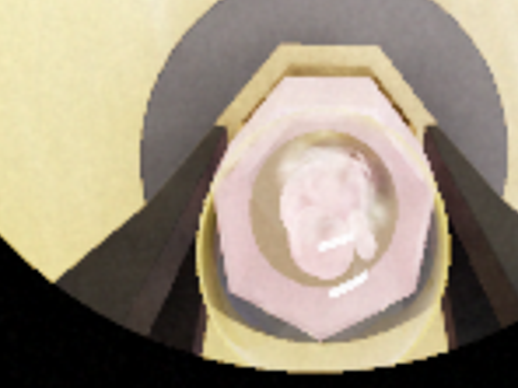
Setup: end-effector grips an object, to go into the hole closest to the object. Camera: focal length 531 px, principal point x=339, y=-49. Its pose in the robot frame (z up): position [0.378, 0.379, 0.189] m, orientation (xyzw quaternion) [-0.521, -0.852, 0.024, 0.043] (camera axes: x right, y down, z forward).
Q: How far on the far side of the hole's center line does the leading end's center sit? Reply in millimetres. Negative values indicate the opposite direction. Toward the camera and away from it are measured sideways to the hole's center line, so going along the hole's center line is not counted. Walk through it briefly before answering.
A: Leading end at x=325, y=168, hole at x=327, y=149
Gap along the axis ≈ 13.9 mm
Pushed straight in, it lands at x=324, y=152
Its miss has a component of 3.2 px away from the camera
Scale that way ≈ 3.63 px/mm
Offset = 3.2 / 3.63 = 0.9 mm
Answer: 0.9

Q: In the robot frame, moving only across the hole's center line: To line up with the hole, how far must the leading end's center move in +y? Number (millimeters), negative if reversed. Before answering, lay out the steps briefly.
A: Move right ≈ 0.8 mm, along [-0.52, 0.85, 0.00]
Move away from the camera ≈ -0.9 mm, along [0.85, 0.52, 0.00]
y: 0.8 × 0.85 + -0.9 × 0.52 = 0.2 mm
Answer: 0.2

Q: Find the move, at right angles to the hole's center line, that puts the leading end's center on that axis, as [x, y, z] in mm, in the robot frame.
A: [-1.2, 0.2, 0.0]

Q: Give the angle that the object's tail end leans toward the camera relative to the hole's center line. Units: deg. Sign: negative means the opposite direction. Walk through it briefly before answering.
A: If it were straight, the object would be seen about 17° from end-on
It's seen about 14° from end-on
Its tail end leans 17 - 14 = 3° toward the camera, so its leading end points away from the camera
Answer: 3

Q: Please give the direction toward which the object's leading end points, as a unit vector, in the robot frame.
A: [0.05, 0.04, -1.00]

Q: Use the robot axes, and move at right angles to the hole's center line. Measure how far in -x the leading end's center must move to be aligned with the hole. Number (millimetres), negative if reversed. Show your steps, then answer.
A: Move right ≈ 0.8 mm, along [-0.52, 0.85, 0.00]
Move away from the camera ≈ -0.9 mm, along [0.85, 0.52, 0.00]
x: 0.8 × -0.52 + -0.9 × 0.85 = -1.2 mm
Answer: 1.2

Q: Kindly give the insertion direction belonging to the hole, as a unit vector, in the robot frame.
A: [0.00, 0.00, -1.00]
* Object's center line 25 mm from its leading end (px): x=326, y=199
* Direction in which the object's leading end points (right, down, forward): [-0.03, 0.15, 0.99]
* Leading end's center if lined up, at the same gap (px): x=328, y=164
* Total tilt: 4 degrees
